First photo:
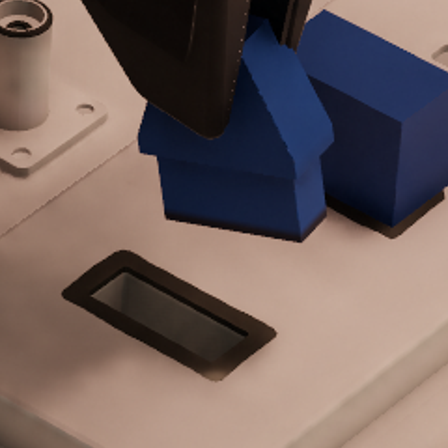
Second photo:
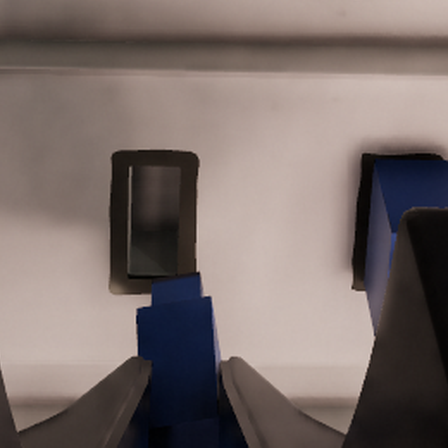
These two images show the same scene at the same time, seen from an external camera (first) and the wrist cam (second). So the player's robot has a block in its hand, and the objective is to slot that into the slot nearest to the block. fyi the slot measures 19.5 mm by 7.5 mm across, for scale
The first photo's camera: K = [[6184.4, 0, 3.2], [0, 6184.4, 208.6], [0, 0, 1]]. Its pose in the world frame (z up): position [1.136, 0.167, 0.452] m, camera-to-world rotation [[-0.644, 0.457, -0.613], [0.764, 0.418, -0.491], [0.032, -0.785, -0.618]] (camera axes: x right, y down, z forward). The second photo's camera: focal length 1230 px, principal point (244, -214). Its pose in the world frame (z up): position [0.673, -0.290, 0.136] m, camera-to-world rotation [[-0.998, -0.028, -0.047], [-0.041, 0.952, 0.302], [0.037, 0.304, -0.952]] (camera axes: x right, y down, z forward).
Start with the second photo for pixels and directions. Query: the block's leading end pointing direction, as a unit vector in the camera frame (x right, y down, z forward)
[-0.04, -0.09, 1.00]

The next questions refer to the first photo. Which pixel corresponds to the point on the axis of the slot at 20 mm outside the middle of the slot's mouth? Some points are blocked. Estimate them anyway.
(176, 181)

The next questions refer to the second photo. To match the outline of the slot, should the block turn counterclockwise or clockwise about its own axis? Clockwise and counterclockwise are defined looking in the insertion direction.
Clockwise

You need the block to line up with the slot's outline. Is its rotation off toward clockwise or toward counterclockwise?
It's off toward counterclockwise.

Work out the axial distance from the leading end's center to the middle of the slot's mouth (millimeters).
15.3

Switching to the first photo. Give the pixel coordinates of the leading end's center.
(245, 217)

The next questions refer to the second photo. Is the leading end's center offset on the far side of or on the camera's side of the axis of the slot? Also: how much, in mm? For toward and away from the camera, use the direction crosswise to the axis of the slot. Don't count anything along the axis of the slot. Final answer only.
6.7 mm to the far side

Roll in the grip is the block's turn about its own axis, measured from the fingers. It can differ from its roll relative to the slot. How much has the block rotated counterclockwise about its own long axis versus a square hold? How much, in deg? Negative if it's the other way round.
11

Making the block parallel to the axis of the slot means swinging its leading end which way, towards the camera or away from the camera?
Towards

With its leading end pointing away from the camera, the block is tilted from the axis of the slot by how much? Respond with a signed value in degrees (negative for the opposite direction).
13

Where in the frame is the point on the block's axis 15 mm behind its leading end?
(186, 405)

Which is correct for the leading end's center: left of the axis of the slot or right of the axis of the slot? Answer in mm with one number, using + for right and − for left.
5.1

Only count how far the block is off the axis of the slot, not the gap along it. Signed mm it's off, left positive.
-5.1 mm

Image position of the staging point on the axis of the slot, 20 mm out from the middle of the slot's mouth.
(148, 323)

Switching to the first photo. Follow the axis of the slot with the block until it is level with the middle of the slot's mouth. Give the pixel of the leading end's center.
(238, 317)

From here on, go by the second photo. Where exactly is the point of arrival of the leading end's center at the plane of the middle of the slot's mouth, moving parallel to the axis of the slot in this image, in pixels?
(187, 263)

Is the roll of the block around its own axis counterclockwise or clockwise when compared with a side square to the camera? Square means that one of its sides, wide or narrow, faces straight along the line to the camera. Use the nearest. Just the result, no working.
Counterclockwise

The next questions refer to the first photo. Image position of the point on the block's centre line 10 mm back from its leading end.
(235, 144)

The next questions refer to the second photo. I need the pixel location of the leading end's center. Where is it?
(186, 339)

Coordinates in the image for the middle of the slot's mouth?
(153, 223)

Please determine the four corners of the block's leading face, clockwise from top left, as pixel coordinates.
(151, 278), (200, 270), (221, 400), (173, 408)

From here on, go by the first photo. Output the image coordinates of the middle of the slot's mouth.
(168, 313)

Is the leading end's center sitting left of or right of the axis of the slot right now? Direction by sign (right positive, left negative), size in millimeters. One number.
8.5

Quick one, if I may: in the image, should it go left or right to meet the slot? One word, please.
left
